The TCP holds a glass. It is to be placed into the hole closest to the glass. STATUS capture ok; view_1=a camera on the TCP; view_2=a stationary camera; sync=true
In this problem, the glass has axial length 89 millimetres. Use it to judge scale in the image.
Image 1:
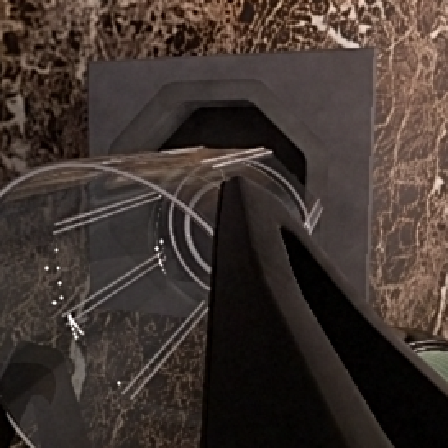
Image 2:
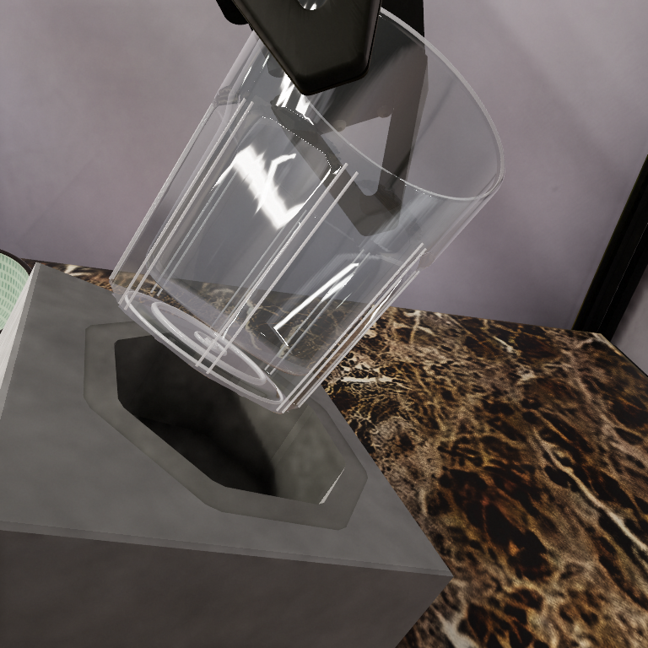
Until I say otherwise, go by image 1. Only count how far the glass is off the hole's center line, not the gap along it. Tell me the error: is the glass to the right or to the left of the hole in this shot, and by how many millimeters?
To the right, 11.9 millimeters
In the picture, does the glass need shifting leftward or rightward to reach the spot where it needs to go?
It needs shifting leftward.
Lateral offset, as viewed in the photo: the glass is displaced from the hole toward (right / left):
Right
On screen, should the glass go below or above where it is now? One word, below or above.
above
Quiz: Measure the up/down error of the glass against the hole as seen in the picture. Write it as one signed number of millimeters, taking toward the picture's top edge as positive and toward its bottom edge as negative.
-13.0 mm
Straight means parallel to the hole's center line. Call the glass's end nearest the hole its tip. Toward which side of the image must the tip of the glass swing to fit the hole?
Left
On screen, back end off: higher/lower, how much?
Lower, 8°
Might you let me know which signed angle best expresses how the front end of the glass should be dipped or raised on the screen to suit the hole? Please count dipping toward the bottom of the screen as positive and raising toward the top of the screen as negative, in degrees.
+8°
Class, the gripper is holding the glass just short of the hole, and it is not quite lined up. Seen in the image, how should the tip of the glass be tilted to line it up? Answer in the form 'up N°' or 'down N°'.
down 8°
